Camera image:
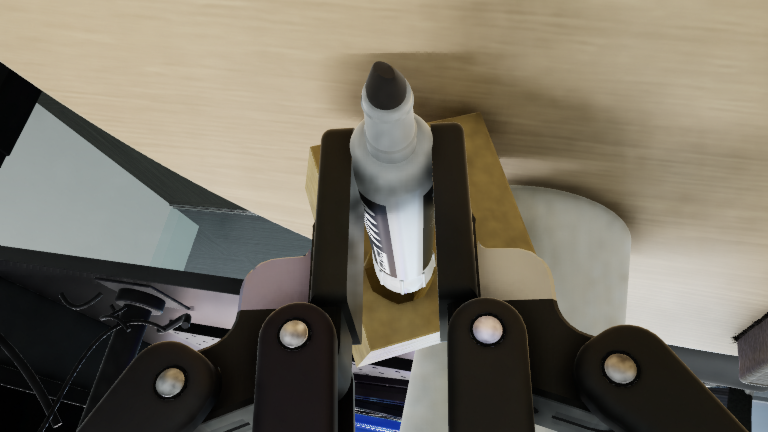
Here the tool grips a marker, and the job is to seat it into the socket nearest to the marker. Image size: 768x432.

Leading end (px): (404, 264)
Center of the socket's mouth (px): (399, 268)
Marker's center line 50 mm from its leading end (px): (399, 215)
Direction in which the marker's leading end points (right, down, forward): [0.05, 0.32, 0.95]
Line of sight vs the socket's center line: 19 degrees
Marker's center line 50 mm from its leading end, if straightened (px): (442, 207)
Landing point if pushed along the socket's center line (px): (400, 270)
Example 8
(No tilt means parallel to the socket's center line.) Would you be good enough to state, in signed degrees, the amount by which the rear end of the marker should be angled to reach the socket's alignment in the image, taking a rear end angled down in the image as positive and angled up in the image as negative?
-2°
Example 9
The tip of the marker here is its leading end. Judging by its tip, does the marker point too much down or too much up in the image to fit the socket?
up
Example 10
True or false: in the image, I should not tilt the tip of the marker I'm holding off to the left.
False
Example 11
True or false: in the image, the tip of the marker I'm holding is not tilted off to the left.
True
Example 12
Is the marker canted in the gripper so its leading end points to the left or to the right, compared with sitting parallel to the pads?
Left
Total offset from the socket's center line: 0.0005 m
